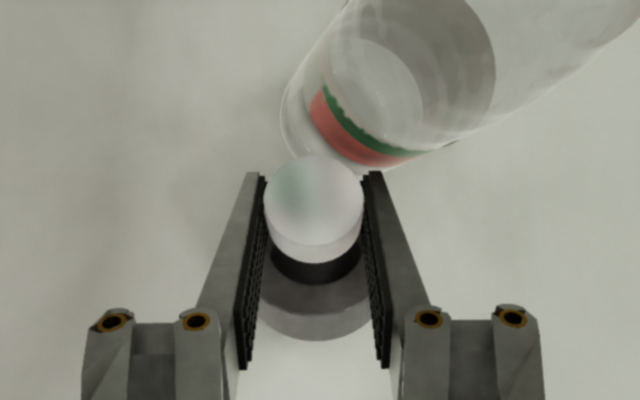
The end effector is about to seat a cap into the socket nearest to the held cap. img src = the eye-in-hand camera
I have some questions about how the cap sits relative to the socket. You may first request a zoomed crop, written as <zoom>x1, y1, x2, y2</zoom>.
<zoom>220, 130, 440, 350</zoom>
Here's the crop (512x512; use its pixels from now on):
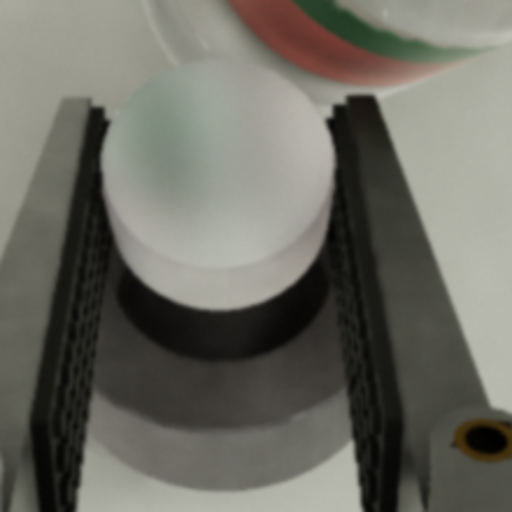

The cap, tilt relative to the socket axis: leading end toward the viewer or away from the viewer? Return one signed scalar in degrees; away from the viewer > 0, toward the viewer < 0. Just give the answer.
11.7

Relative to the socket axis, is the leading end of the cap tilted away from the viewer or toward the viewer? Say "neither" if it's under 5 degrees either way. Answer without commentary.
away

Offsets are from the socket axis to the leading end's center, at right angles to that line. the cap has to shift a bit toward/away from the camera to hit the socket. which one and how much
away, 1.9 mm

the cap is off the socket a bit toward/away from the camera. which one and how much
toward, 1.9 mm
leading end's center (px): (219, 210)
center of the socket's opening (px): (222, 262)
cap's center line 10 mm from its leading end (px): (218, 183)
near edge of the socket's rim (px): (226, 361)
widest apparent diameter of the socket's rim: 223 px
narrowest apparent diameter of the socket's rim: 189 px
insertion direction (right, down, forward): [0.02, 0.59, 0.81]
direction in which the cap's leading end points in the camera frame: [0.00, 0.42, 0.91]
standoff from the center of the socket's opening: 17.9 mm
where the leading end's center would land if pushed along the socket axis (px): (222, 272)
